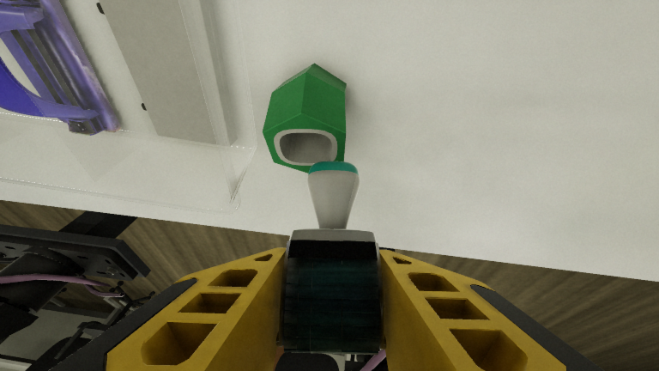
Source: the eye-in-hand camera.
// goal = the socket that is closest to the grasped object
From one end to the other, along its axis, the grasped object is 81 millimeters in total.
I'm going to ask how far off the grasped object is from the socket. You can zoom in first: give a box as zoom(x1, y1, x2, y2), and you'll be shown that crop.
zoom(160, 41, 490, 371)
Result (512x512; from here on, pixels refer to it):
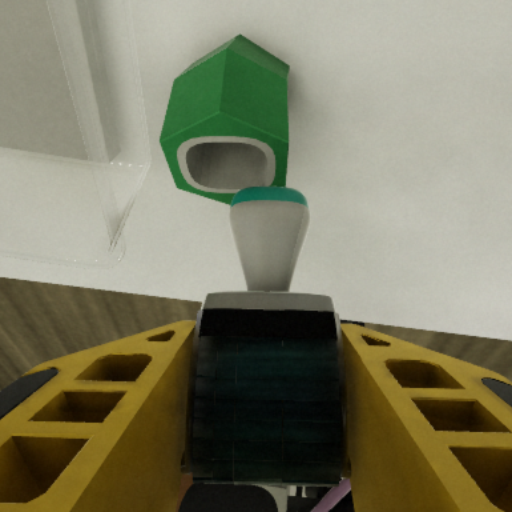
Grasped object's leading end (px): (269, 199)
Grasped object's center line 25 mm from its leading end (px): (268, 263)
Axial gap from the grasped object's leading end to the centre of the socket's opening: 10 mm
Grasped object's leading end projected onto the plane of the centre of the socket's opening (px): (269, 178)
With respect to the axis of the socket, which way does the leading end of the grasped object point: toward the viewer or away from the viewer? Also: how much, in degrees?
1° away
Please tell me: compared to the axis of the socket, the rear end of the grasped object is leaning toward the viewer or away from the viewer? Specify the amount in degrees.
1° toward
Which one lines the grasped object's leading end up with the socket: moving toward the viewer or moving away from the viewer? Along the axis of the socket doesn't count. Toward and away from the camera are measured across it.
Toward
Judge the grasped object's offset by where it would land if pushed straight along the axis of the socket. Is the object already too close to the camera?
No
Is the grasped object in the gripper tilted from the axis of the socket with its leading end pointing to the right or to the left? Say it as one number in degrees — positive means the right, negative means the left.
1
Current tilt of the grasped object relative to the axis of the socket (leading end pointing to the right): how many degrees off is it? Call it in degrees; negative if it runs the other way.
1
